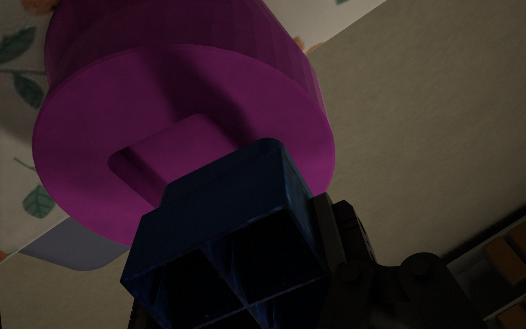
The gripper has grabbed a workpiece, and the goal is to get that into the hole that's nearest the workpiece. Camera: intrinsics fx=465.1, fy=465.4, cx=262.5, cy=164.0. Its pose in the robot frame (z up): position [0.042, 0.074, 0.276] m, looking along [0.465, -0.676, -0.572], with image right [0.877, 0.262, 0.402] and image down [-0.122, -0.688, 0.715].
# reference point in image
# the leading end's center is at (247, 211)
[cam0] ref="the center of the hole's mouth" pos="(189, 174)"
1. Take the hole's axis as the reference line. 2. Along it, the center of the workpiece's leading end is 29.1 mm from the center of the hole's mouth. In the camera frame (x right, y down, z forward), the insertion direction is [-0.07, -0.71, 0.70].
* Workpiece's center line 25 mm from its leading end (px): (247, 248)
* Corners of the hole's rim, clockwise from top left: (98, 160), (207, 107), (272, 187), (175, 226)
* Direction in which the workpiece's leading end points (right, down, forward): [-0.02, -0.50, 0.87]
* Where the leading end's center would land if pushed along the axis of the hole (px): (245, 164)
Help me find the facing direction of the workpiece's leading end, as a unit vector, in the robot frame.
[0.44, -0.25, -0.86]
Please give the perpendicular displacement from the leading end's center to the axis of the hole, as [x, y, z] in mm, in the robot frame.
[-23.3, -12.2, -8.8]
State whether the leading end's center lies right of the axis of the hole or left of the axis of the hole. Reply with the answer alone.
Right
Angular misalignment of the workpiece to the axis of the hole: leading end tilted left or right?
Right
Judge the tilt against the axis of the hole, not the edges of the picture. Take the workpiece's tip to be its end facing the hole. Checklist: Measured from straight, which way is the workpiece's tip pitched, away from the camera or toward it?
The tip is pitched 15.3° away from the camera.
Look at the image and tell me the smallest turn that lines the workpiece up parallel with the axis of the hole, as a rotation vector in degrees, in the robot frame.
[13, 6, 5]
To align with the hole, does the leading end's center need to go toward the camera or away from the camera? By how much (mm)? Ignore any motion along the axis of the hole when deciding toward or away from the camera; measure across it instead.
Away, 7.2 mm
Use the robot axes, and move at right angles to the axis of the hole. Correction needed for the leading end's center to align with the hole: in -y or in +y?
-y
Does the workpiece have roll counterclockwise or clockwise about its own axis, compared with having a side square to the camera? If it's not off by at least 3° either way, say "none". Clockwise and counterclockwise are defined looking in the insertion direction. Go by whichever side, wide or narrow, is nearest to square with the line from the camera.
Counterclockwise
